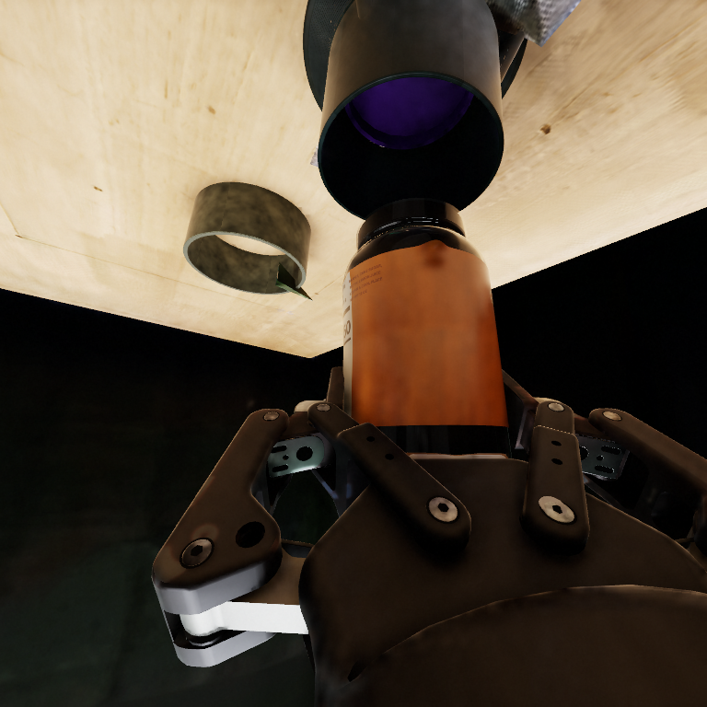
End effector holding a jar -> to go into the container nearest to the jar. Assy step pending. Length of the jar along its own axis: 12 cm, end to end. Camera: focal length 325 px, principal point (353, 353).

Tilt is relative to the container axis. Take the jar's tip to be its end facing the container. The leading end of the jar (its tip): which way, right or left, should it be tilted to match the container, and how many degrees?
Right, 4°

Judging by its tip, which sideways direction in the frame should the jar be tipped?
Right

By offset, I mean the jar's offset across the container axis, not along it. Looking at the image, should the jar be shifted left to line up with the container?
Yes

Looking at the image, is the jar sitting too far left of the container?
No

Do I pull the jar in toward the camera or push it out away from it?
Pull it in toward the camera, 31.2 mm.

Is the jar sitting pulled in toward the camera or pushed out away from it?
Pushed out away from the camera, 31.2 mm.

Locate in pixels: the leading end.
(409, 236)

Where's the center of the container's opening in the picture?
(406, 170)

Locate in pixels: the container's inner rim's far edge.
(405, 225)

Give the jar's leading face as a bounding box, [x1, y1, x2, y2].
[356, 197, 465, 264]

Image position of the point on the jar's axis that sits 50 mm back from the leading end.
(414, 325)

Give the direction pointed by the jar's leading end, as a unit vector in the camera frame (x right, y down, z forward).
[0.00, -0.96, 0.27]

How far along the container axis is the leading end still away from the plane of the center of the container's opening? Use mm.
12.1 mm

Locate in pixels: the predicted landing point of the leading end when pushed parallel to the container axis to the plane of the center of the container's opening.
(409, 217)
